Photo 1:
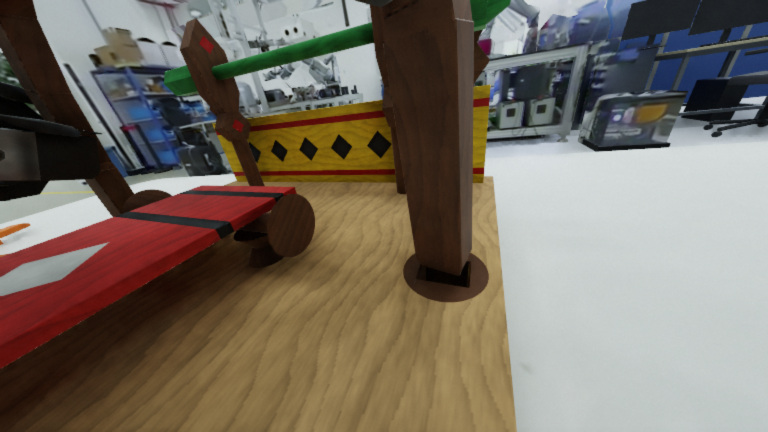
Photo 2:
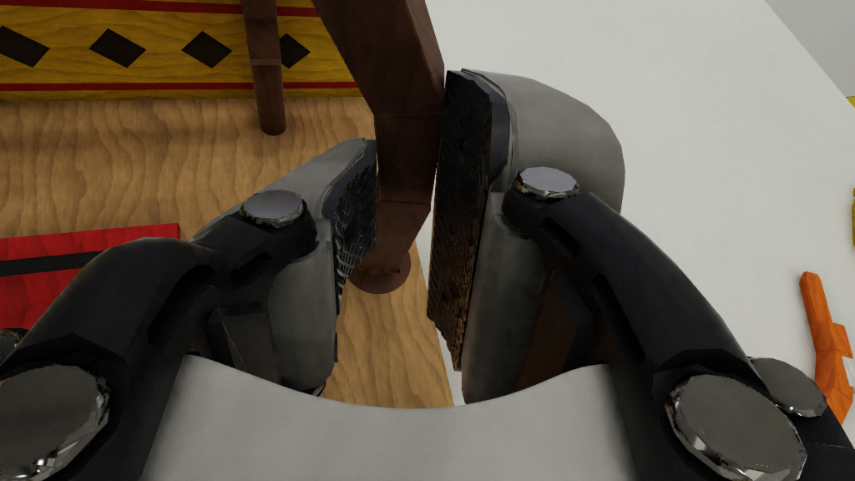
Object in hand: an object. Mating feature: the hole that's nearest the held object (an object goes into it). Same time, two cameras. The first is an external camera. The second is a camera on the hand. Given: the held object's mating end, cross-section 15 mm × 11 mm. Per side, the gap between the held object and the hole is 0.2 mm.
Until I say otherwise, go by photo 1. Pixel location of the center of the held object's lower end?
(444, 262)
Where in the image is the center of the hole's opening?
(444, 269)
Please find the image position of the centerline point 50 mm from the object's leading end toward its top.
(432, 97)
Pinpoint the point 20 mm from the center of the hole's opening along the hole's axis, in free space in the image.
(443, 218)
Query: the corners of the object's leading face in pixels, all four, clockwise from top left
(431, 248), (469, 258), (460, 278), (419, 266)
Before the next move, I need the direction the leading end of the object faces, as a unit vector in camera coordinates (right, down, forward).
[0.19, 0.84, 0.51]
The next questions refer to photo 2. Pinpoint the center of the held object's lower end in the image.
(378, 258)
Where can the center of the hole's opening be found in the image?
(377, 261)
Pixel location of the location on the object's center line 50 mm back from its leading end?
(397, 207)
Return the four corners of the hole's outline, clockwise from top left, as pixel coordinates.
(355, 250), (393, 245), (398, 272), (360, 277)
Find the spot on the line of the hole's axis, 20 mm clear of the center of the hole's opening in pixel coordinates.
(384, 240)
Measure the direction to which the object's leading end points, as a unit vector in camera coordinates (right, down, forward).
[-0.21, 0.34, 0.92]
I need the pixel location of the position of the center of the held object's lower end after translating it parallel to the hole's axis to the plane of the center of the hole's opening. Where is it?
(377, 261)
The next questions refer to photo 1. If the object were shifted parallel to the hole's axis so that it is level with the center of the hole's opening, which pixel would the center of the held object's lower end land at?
(444, 270)
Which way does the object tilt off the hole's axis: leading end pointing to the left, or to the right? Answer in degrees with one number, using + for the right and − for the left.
3
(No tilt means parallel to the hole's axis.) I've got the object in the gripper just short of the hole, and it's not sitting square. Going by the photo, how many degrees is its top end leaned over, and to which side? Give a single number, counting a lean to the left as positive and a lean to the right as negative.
3°
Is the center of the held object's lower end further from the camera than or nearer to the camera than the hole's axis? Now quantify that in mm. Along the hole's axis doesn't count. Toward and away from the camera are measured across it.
0 mm
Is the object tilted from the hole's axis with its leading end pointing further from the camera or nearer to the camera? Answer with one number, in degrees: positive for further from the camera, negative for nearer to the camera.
5
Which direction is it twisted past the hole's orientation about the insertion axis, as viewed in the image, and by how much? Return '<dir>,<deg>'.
clockwise,12
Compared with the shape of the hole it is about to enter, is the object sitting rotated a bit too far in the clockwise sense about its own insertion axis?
Yes
